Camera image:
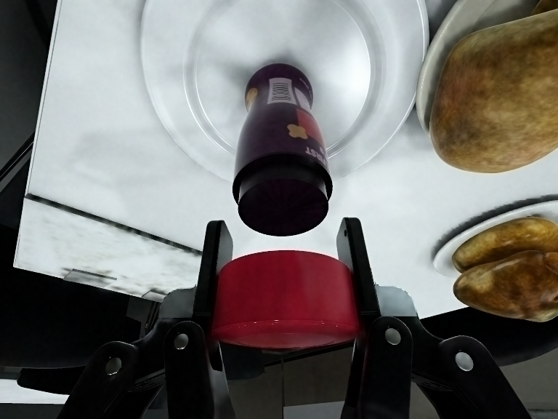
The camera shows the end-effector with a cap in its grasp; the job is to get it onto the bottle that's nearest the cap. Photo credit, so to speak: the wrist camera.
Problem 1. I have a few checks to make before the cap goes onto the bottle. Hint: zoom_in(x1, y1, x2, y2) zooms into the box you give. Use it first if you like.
zoom_in(180, 120, 440, 380)
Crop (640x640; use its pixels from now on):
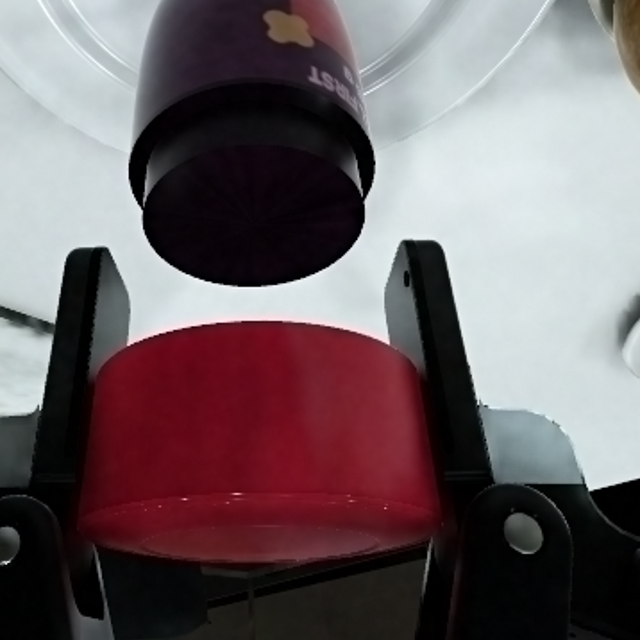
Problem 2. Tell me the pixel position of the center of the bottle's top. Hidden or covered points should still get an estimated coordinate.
(253, 224)
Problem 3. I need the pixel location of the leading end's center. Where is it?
(256, 388)
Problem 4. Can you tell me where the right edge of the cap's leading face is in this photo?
(415, 386)
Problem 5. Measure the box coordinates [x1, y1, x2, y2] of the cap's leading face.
[96, 319, 417, 434]
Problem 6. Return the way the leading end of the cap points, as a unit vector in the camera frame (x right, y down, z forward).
[0.00, -0.83, 0.56]
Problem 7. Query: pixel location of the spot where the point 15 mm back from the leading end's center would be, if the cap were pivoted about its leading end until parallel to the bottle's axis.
(260, 487)
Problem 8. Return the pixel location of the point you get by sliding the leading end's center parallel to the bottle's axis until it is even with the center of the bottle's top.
(250, 225)
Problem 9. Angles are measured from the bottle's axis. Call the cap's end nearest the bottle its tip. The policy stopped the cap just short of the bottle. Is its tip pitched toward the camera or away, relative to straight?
Its tip is pitched toward the camera.
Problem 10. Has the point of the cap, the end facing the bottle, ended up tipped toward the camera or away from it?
Toward the camera
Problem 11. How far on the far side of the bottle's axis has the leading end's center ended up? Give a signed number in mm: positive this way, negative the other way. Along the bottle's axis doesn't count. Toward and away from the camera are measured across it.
+0.3
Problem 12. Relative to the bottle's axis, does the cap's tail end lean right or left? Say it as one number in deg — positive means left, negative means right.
+1
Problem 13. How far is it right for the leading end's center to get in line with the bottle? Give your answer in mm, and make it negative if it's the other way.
+0.6
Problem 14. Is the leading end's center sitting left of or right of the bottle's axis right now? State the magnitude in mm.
0.6 mm left
